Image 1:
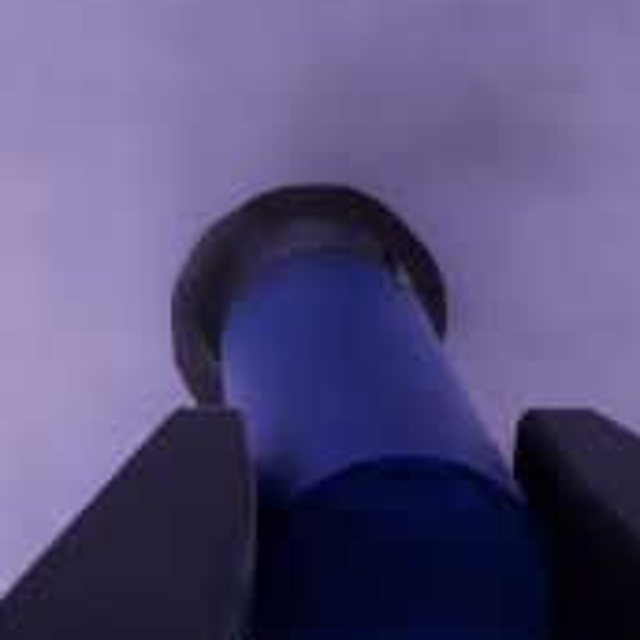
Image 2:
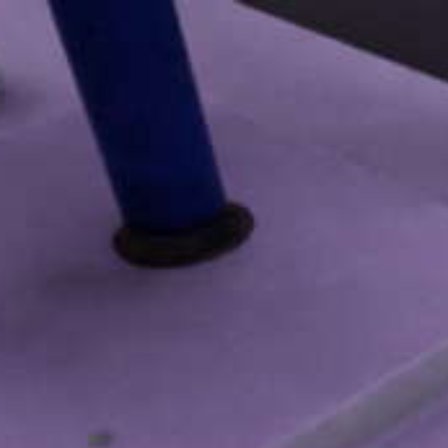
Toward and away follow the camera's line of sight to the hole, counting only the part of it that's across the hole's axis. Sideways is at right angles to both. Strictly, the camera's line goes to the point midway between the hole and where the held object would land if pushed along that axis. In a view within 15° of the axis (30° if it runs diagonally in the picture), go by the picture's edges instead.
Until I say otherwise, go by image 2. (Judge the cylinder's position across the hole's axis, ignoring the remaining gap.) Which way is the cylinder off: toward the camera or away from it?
Away from the camera, 2 mm.
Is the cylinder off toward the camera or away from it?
away
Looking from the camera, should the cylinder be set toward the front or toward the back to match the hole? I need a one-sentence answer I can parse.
It should be set toward the front.
